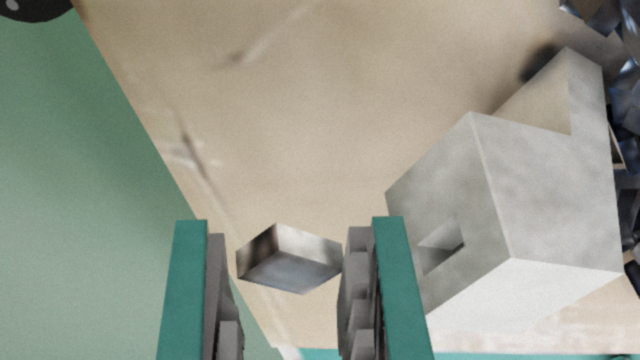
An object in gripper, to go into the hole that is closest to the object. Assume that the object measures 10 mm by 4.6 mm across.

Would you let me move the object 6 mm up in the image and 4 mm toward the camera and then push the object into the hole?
No. Tilt the object's tail end 8° down in the image and 11° away from the camera, pivoting on its leading end. Then make that move, and slide it straight in.
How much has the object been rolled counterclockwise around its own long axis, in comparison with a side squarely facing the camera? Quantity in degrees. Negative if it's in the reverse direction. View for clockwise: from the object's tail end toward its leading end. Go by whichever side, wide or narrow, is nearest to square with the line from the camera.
35
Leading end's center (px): [322, 269]
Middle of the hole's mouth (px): [439, 245]
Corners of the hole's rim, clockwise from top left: [416, 245], [456, 212], [464, 245], [423, 276]
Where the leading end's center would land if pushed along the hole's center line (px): [419, 280]
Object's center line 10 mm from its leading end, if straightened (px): [264, 263]
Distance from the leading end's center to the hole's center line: 8 mm
